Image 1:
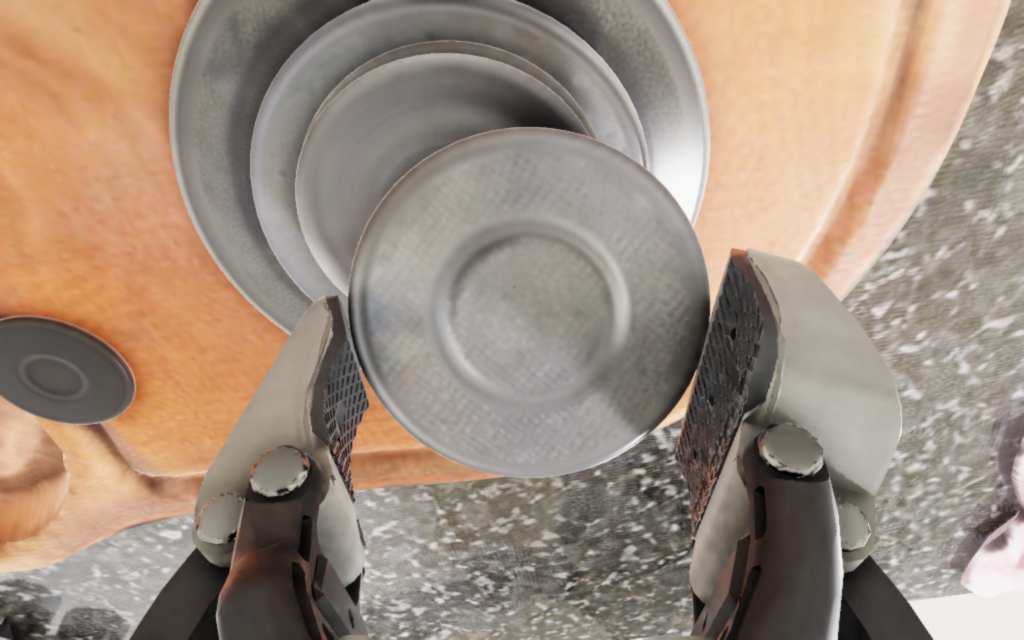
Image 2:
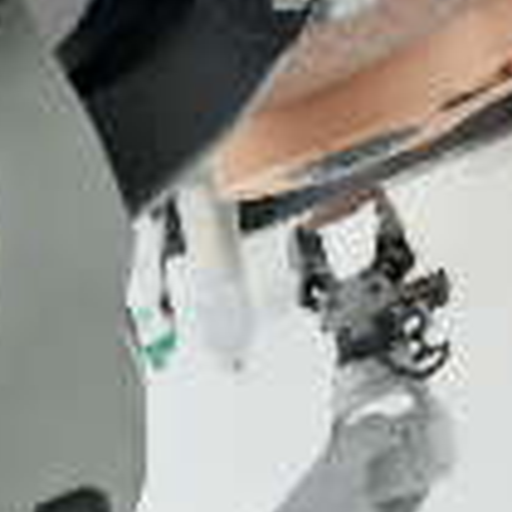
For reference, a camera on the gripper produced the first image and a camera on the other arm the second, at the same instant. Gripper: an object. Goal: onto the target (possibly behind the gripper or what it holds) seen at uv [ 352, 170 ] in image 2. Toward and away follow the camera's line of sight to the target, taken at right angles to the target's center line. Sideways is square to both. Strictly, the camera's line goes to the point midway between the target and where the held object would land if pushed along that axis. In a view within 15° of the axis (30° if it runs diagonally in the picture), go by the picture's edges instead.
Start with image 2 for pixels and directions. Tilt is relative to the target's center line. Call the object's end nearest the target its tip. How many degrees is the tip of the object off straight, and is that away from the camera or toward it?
20°, toward the camera

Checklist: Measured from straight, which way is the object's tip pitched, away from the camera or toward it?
The tip is pitched 20° toward the camera.

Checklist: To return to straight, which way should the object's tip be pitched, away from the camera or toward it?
The tip should be pitched 20° away from the camera.

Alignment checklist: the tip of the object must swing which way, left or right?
right

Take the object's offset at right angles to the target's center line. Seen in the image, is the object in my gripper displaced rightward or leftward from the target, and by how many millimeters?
Leftward, 17 mm
